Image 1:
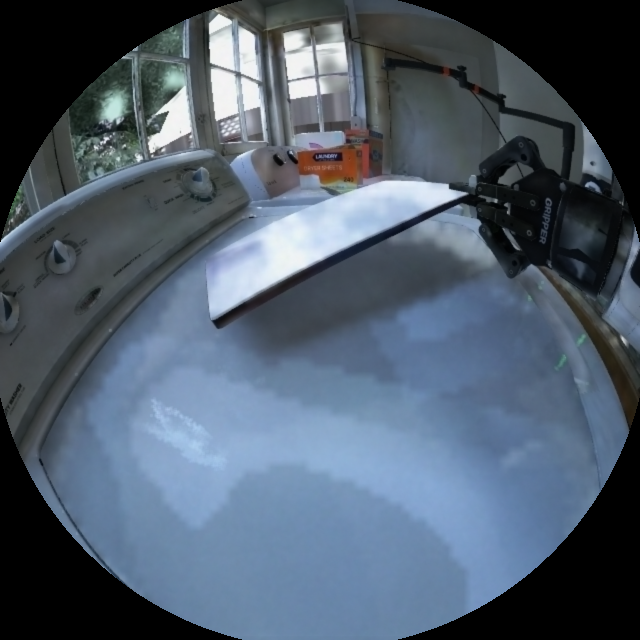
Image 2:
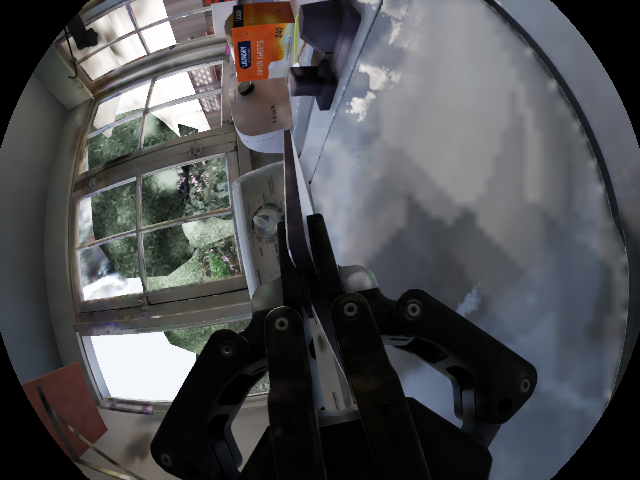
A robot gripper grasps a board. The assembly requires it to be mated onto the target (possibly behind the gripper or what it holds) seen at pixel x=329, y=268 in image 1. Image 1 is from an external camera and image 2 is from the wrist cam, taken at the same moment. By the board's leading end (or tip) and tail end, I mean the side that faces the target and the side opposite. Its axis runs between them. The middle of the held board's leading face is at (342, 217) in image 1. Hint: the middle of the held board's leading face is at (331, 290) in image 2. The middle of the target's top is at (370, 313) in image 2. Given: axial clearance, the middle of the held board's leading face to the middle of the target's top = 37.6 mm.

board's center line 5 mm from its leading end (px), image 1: (341, 213)
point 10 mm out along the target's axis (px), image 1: (329, 258)
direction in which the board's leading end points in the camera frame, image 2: [0.97, -0.24, -0.02]
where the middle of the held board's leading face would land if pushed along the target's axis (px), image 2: (366, 281)
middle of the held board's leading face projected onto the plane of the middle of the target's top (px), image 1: (343, 252)
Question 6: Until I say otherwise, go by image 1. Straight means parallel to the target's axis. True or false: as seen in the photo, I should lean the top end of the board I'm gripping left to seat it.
False
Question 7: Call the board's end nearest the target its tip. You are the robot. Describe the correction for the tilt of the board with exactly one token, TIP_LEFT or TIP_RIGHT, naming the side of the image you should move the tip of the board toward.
TIP_LEFT
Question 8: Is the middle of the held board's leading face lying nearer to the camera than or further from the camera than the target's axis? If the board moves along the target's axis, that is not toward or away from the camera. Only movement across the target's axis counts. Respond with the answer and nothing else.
further
